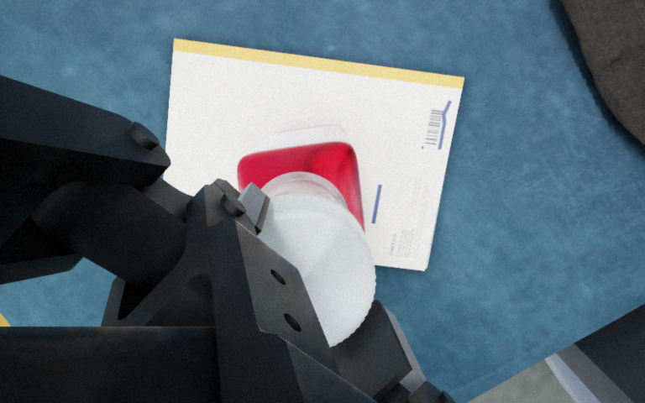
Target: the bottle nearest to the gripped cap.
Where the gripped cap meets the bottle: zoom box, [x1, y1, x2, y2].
[180, 120, 410, 350]
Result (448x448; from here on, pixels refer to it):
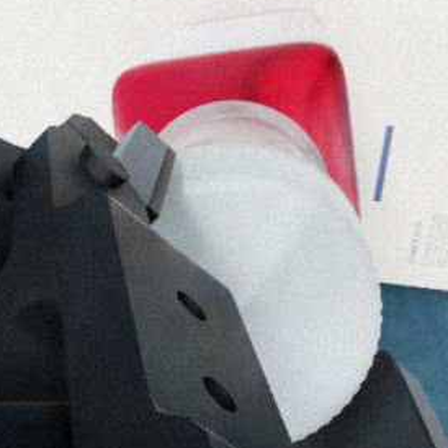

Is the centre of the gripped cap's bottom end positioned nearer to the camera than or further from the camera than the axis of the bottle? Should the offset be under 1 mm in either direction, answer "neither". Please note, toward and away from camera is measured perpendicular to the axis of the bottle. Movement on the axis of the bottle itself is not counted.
nearer

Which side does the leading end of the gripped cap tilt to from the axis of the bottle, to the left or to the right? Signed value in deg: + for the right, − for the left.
-0.5
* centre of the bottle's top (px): (228, 227)
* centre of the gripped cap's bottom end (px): (236, 272)
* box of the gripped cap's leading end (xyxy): [103, 140, 369, 396]
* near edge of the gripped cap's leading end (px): (255, 141)
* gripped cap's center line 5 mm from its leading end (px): (235, 285)
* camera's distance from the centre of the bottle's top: 17.1 cm
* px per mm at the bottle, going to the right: 5.4
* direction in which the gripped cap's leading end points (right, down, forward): [-0.01, -0.24, 0.97]
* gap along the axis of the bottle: 0.0306 m
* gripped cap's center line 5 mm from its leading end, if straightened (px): (235, 284)
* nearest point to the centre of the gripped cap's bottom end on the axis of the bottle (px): (218, 287)
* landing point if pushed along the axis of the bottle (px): (243, 215)
